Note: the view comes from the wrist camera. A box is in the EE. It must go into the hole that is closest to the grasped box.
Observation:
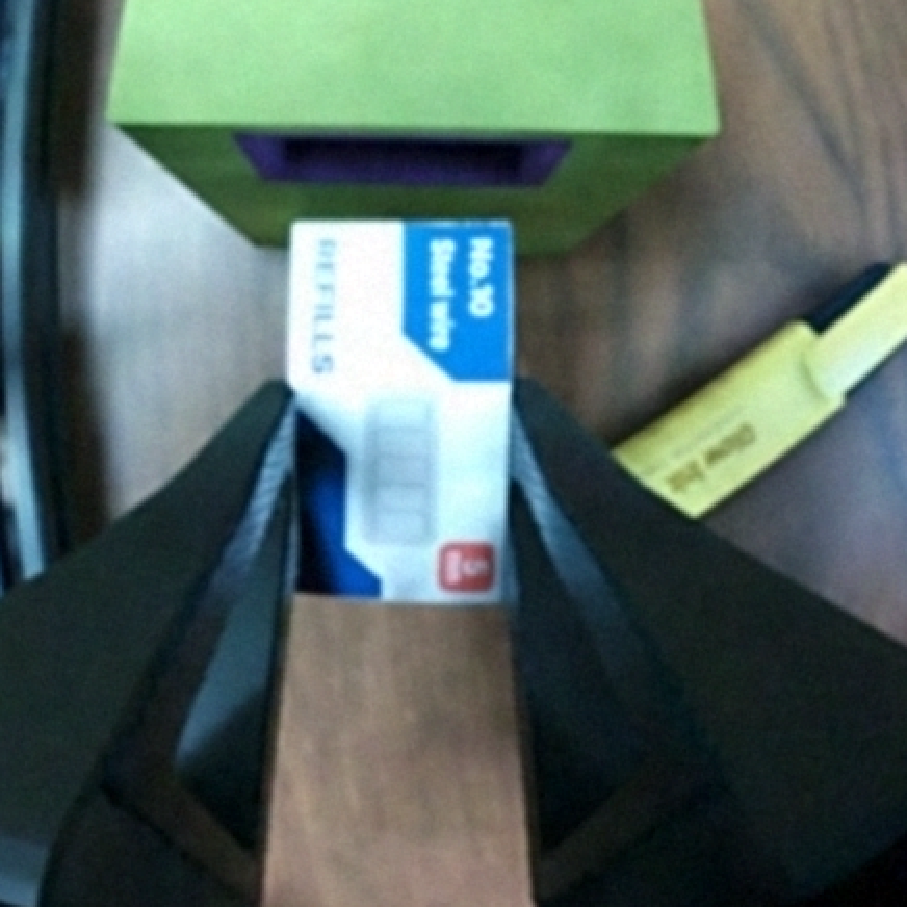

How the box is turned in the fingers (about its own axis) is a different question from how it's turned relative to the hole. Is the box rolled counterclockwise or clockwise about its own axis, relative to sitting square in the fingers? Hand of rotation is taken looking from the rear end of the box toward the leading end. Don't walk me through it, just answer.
Counterclockwise
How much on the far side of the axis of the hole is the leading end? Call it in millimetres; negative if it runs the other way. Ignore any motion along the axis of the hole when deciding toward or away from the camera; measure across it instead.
12.8
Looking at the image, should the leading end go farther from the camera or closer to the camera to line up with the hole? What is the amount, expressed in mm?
12.8 mm closer
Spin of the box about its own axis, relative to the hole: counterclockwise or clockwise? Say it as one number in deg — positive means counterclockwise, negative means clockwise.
5
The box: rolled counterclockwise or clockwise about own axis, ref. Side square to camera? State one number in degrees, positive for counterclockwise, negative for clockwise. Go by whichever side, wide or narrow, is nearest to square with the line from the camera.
5
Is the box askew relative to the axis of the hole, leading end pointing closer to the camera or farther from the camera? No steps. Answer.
Closer
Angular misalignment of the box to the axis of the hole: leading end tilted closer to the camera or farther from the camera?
Closer
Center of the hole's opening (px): (402, 162)
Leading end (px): (404, 229)
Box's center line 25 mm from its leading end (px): (402, 401)
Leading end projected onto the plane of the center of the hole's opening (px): (405, 187)
